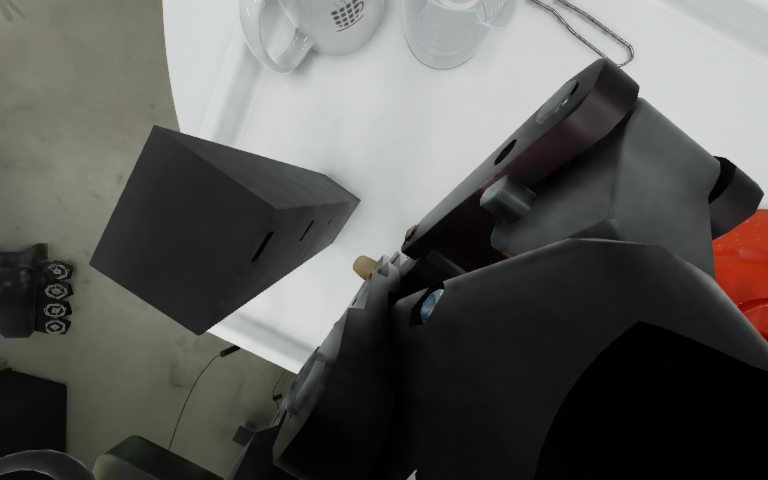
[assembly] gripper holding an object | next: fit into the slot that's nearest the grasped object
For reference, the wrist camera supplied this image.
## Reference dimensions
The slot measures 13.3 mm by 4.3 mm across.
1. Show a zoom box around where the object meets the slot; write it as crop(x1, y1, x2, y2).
crop(280, 170, 400, 290)
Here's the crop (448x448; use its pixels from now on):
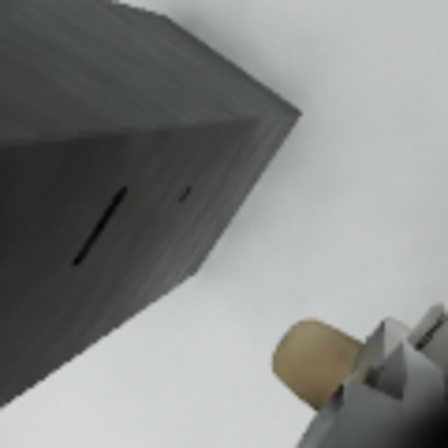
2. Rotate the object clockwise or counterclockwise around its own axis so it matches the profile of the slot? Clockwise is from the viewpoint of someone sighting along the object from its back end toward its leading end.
Counterclockwise
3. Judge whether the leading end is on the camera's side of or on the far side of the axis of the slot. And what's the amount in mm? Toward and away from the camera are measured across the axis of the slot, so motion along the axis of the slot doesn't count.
Can't tell exactly from this view: probably between 4.0 mm to the camera's side and 6.0 mm to the far side. I'd look again from closer, or from another side.
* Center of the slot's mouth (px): [100, 226]
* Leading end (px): [281, 337]
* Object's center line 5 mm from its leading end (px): [312, 359]
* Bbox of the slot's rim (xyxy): [68, 184, 131, 269]
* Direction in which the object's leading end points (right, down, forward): [-0.81, -0.58, -0.06]
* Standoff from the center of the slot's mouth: 28.5 mm
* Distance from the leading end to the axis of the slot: 2.3 mm
